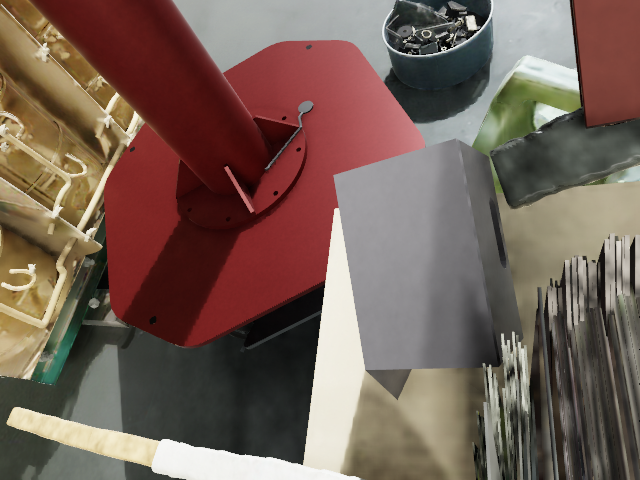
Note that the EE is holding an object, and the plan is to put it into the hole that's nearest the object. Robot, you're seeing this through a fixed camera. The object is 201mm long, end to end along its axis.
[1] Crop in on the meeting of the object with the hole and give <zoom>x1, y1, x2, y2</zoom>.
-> <zoom>350, 90, 640, 380</zoom>
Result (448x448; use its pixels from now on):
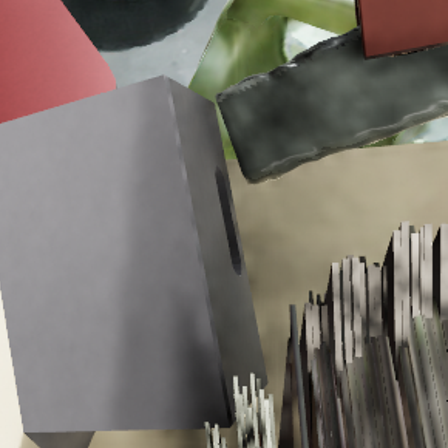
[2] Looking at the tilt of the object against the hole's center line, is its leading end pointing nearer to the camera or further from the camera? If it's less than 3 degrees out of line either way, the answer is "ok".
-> Nearer
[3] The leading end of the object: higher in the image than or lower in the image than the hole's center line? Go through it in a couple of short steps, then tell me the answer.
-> Leading end at (229, 140), hole at (228, 220)
Gap along the axis ≈ 3.2 mm
Pushed straight in, it lands at (214, 144)
Its miss has a component of 77.3 px toward the top of the picture
Scale that way ≈ 4.62 px/mm
Offset = 77.3 / 4.62 = 16.7 mm
Final answer: Higher
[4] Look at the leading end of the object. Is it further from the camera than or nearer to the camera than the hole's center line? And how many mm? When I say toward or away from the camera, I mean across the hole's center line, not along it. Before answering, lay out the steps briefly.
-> Leading end at (229, 140), hole at (228, 220)
Gap along the axis ≈ 3.2 mm
Pushed straight in, it lands at (214, 144)
Its miss has a component of 1.8 px further from the camera
Scale that way ≈ 1.0 px/mm
Offset = 1.8 / 1.0 = 1.8 mm
Final answer: 1.8 mm further
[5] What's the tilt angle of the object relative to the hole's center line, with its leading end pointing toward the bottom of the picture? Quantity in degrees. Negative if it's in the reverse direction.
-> 9
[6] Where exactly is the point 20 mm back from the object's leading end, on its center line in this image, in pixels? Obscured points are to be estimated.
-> (329, 101)
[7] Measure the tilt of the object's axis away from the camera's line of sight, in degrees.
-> 85
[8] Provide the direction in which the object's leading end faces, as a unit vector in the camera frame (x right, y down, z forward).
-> [-0.82, 0.34, 0.47]
